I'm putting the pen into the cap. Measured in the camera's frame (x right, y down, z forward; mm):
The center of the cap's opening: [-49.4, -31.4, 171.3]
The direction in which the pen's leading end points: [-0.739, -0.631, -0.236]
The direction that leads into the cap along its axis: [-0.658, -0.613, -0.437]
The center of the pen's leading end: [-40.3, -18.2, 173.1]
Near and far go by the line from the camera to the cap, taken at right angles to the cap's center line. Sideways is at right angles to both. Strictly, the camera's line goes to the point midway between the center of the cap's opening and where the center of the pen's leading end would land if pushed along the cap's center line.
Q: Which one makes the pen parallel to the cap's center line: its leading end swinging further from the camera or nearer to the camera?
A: Nearer
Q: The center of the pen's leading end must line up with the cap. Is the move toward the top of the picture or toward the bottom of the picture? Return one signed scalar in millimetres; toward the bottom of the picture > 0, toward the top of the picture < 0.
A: -4
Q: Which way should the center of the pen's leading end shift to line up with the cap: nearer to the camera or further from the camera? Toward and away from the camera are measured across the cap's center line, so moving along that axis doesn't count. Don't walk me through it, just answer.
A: Further
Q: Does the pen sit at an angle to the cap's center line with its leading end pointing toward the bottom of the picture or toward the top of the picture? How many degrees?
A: Down, 2°
